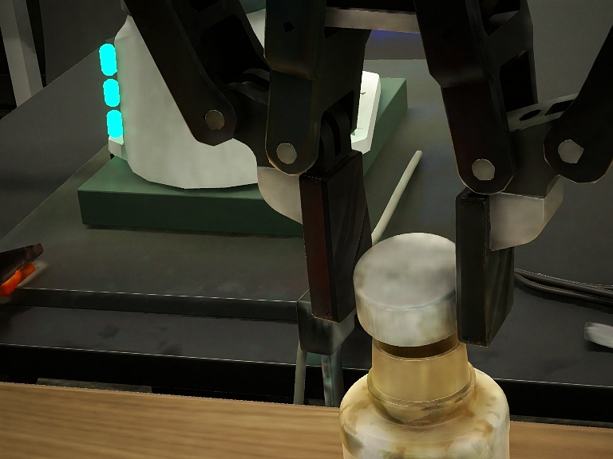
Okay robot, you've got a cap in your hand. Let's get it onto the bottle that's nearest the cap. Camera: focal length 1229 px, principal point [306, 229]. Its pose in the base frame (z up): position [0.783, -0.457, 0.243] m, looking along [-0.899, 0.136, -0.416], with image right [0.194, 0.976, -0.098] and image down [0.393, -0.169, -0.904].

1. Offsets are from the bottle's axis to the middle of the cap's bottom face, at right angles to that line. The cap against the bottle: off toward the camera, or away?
toward the camera
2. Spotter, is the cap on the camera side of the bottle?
Yes
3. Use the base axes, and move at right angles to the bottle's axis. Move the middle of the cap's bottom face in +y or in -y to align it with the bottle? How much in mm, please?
+y, 0.5 mm
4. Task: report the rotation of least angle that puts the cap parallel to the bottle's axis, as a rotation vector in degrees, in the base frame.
[-8, -13, 0]
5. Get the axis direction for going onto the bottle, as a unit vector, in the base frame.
[0.00, 0.00, -1.00]
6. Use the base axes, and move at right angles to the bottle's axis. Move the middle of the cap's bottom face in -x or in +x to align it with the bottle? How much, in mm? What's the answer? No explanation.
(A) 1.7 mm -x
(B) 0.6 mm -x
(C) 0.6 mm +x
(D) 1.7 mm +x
A
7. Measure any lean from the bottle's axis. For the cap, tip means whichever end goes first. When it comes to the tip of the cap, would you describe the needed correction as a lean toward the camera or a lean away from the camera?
Toward
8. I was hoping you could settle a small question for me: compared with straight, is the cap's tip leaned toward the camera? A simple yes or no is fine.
No
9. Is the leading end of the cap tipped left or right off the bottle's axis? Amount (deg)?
right, 4°
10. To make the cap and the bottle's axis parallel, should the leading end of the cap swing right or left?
left
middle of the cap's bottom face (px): [415, 305]
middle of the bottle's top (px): [418, 335]
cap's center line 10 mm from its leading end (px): [410, 274]
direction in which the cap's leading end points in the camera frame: [0.18, 0.76, 0.62]
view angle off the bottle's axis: 60°
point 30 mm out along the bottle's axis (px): [410, 223]
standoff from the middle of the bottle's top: 9.2 mm
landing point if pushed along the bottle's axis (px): [418, 339]
